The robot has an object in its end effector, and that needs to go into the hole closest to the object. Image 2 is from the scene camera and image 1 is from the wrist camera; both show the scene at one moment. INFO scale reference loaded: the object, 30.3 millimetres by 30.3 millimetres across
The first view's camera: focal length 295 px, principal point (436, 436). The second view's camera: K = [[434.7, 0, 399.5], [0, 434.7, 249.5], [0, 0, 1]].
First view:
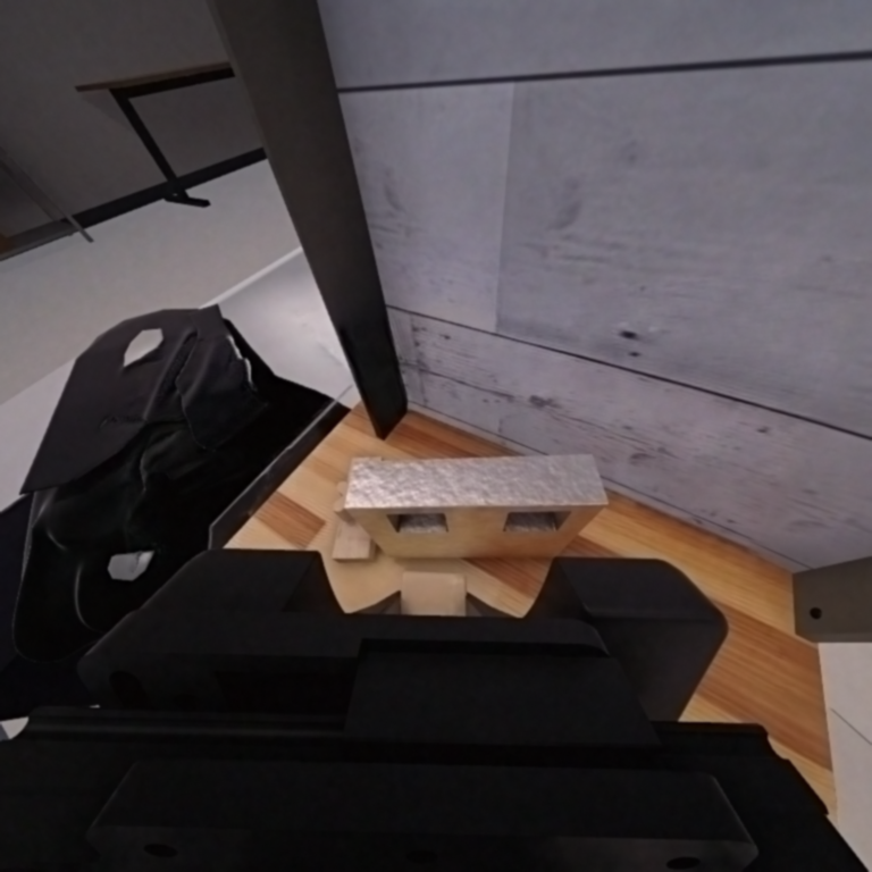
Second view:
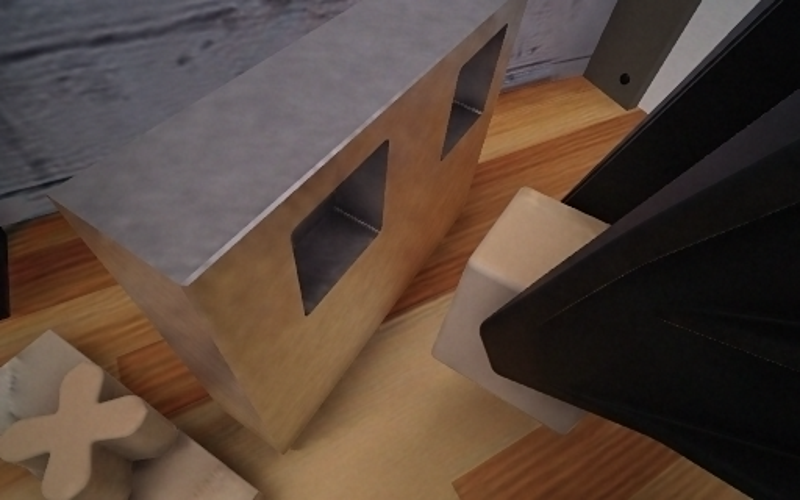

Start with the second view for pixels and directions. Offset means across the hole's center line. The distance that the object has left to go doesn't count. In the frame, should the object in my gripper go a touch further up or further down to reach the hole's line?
down
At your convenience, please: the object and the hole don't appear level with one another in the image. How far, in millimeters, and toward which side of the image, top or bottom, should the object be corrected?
Toward the bottom, 6.2 mm
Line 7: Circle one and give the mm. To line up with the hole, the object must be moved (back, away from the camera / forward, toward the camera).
Forward, toward the camera, 5.1 mm
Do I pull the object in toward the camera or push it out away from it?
Pull it in toward the camera, 5.1 mm.
